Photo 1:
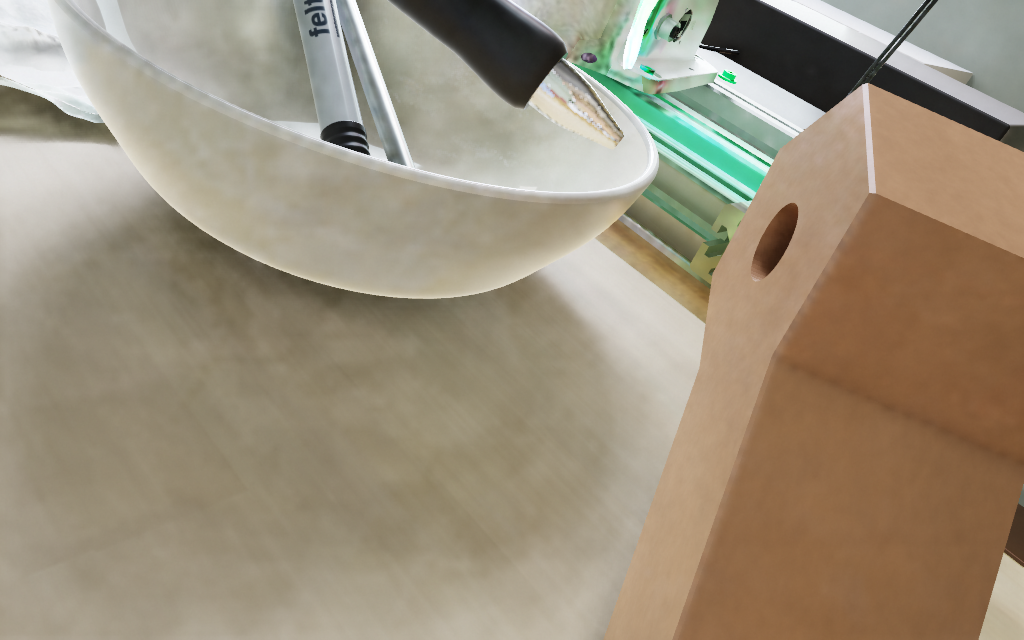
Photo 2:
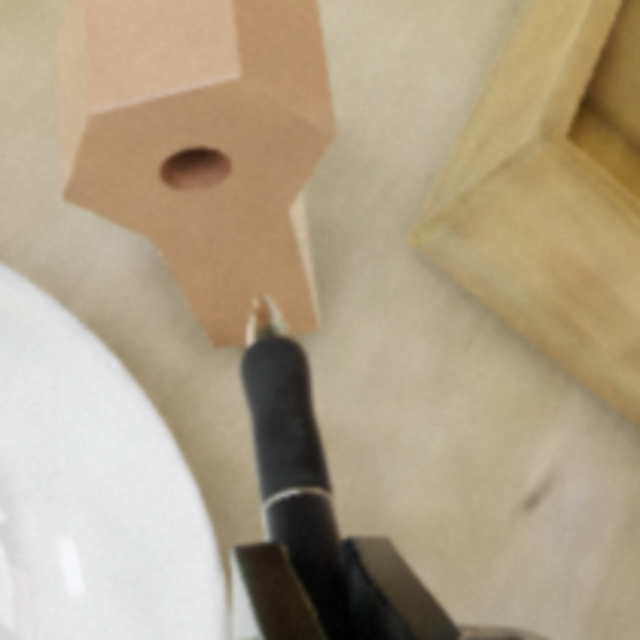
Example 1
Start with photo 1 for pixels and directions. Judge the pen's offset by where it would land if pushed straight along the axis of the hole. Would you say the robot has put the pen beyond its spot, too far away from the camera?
No
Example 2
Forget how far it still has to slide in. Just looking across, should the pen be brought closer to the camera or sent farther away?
farther away
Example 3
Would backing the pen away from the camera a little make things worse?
No
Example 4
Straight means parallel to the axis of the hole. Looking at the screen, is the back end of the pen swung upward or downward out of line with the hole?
upward
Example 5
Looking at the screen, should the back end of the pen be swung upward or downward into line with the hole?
downward
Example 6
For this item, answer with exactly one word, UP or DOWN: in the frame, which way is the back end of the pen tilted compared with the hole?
UP
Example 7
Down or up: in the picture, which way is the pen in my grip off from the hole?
up
